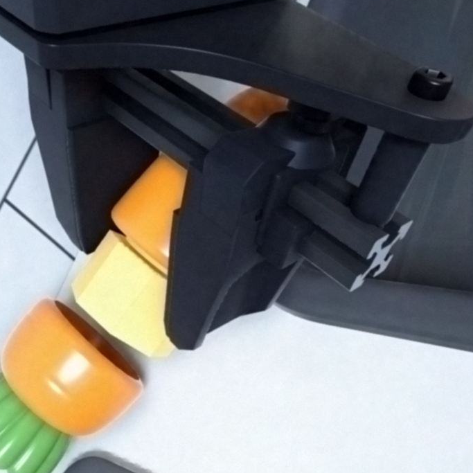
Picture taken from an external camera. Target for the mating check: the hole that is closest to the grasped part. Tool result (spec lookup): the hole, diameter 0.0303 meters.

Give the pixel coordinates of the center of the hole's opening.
[97, 340]
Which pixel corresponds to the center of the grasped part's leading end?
[119, 321]
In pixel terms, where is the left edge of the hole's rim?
[55, 300]
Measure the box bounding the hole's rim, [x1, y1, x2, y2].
[54, 300, 139, 380]
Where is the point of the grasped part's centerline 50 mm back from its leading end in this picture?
[240, 160]
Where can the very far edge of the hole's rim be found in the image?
[102, 336]
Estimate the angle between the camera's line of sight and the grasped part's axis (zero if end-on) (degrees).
76°
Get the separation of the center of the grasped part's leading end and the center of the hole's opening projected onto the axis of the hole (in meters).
0.0078 m
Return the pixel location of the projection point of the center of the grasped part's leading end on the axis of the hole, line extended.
[118, 319]
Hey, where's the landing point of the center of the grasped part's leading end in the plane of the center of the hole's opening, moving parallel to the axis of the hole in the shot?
[99, 342]
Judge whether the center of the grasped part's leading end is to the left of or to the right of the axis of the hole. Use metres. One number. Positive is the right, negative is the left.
0.0006
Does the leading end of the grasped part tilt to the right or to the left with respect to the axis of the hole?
Right
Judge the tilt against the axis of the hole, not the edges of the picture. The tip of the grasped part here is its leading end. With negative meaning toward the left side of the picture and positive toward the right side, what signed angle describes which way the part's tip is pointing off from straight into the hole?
+7°
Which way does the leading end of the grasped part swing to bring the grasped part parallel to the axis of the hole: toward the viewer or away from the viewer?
Toward
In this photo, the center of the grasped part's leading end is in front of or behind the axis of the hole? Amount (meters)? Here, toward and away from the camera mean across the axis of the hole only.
Unclear from this view: somewhere between 0.0080 m in front and 0.0020 m behind. A closer look or another angle would help.
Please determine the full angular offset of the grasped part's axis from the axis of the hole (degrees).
12°
